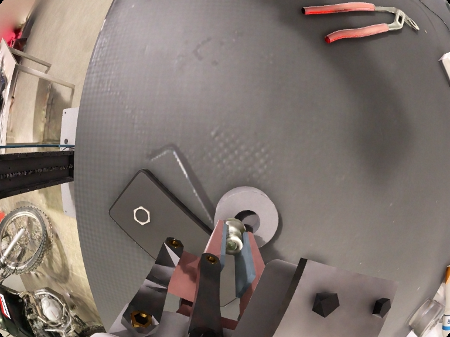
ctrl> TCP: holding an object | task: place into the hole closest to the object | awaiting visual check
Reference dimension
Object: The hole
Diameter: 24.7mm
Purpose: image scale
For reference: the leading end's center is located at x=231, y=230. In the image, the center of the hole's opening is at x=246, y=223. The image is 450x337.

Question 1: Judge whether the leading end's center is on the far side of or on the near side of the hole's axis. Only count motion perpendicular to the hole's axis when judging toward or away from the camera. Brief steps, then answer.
Leading end at x=231, y=230, hole at x=246, y=223
Gap along the axis ≈ 8.9 mm
Pushed straight in, it lands at x=231, y=226
Its miss has a component of 1.7 px to the far side
Scale that way ≈ 1.01 px/mm
Offset = 1.7 / 1.01 = 1.7 mm
Final answer: far side
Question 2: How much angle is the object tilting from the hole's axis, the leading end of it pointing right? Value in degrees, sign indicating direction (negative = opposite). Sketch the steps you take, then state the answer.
Leading end at x=231, y=230
20 mm back along its center line: x=231, y=241
If it were straight, that would be at x=231, y=241
The difference has a component of 0.2 px left
At about 1.31 px/mm, that's 0.2 / 1.31 = 0.2 mm
Its tail end leans asin(0.2 / 20) = 1° that way, so its leading end points right
Final answer: 1
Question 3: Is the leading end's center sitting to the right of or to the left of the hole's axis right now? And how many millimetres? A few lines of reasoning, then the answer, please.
Leading end at x=231, y=230, hole at x=246, y=223
Gap along the axis ≈ 8.9 mm
Pushed straight in, it lands at x=231, y=226
Its miss has a component of 15.6 px left
Scale that way ≈ 1.11 px/mm
Offset = 15.6 / 1.11 = 14.1 mm
Final answer: left, 14.1 mm
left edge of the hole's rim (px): x=232, y=224
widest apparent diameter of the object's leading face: 28 px
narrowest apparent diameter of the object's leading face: 24 px
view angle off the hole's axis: 22°
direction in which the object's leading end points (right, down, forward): [0.03, -0.10, 0.99]
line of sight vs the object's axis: 25°
